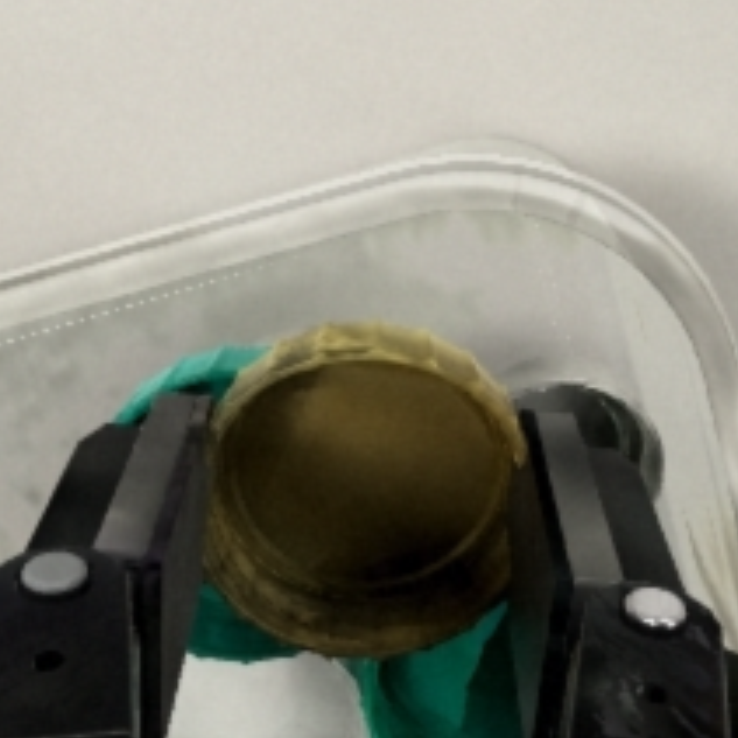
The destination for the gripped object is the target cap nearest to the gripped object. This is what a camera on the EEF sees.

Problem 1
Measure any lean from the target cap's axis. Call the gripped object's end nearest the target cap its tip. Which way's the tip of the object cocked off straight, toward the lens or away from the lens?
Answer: Toward

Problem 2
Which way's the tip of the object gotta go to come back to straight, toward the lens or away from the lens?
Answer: Away

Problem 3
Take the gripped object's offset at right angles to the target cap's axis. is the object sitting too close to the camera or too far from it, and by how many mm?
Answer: too close to the camera, 11 mm

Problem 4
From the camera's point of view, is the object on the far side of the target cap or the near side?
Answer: The near side

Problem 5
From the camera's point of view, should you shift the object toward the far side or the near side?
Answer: The far side

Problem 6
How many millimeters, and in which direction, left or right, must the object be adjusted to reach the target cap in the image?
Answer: 14 mm, left
